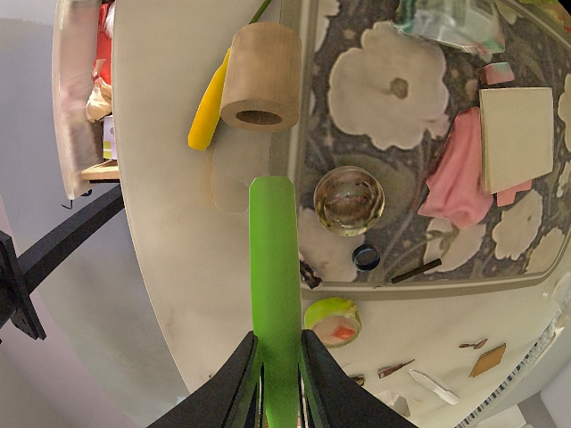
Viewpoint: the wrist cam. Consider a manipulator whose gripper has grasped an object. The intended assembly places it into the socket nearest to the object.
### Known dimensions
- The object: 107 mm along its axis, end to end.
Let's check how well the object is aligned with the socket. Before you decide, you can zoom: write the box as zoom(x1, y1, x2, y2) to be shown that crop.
zoom(140, 50, 460, 370)
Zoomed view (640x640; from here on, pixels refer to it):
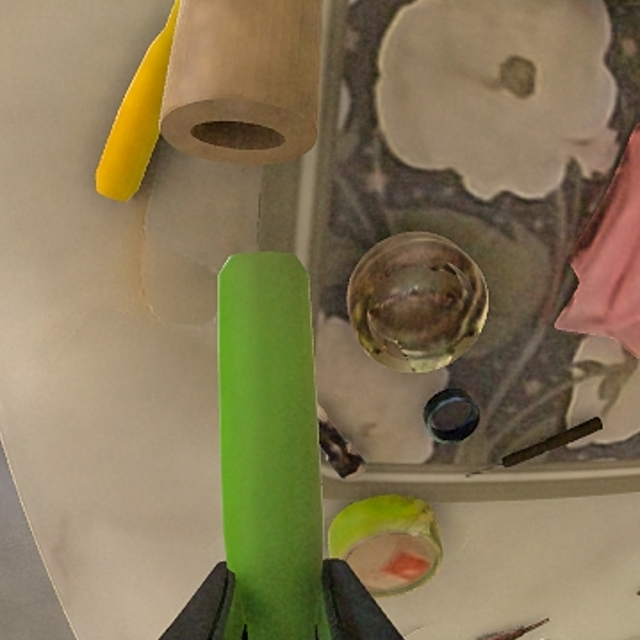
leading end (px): x=263, y=256
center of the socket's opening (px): x=237, y=136
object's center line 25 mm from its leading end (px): x=268, y=400
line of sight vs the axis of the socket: 65.2 degrees
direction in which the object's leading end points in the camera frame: [-0.04, -1.00, 0.07]
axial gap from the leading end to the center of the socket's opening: 24.1 mm
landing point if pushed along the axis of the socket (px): x=272, y=131
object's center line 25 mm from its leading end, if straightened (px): x=254, y=400
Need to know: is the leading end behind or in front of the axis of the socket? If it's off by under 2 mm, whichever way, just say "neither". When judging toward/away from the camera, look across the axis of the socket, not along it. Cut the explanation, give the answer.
in front
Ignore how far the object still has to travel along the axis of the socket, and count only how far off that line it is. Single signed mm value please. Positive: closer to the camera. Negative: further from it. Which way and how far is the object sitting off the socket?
3.0
